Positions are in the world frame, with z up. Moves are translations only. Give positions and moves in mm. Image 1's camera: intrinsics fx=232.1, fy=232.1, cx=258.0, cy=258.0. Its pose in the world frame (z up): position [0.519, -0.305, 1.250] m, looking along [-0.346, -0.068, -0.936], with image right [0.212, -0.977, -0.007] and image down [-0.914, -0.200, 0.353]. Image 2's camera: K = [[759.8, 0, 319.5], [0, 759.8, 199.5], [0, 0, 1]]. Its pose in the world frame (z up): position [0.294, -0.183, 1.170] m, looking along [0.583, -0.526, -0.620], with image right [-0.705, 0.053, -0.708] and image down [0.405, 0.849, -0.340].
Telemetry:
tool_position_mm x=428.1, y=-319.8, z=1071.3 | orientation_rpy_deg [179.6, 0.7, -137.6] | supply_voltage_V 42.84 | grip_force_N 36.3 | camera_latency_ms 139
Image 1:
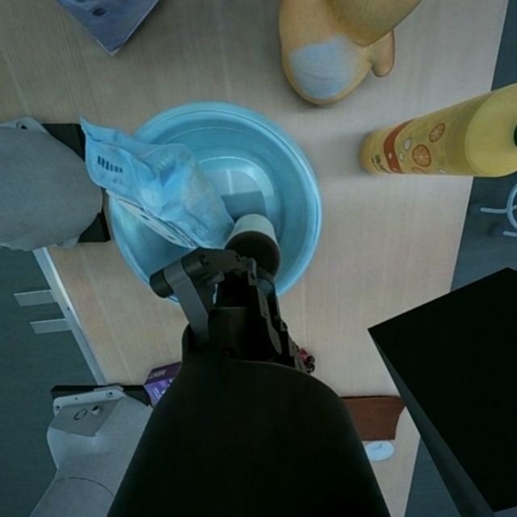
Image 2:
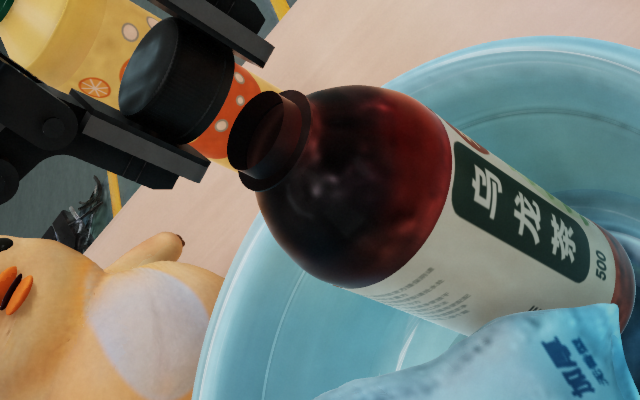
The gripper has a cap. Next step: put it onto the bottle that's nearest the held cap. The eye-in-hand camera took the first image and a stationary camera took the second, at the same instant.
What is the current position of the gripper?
x=428.1, y=-319.8, z=1071.3
